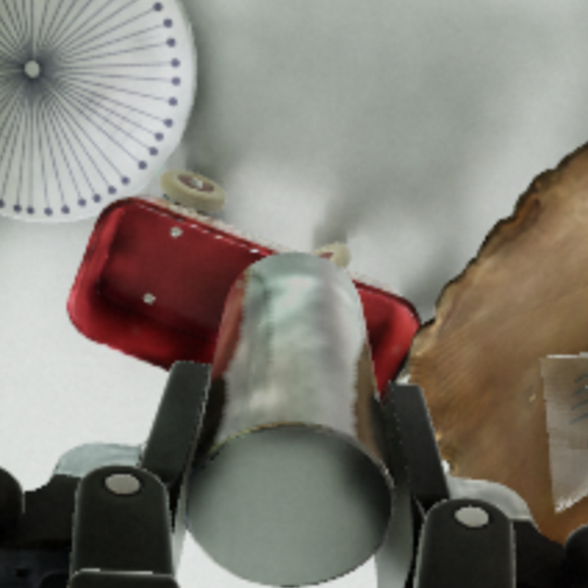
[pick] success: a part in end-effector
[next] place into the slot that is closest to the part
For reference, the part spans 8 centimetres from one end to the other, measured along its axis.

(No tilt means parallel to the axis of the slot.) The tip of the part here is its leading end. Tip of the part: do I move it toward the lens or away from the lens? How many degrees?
Toward the lens, 2.9°
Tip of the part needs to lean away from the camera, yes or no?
No
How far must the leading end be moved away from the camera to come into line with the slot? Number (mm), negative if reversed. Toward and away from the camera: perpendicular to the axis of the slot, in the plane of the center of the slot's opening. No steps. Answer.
22.0
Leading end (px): x=293, y=314
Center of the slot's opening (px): x=241, y=323
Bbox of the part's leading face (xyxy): [224, 251, 361, 374]
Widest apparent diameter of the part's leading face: 137 px
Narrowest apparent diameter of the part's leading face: 123 px
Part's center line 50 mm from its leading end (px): x=291, y=417
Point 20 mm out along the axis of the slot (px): x=237, y=356
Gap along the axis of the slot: 37.7 mm
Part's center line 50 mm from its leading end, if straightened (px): x=290, y=428
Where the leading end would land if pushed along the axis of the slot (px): x=294, y=257
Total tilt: 2.9 deg
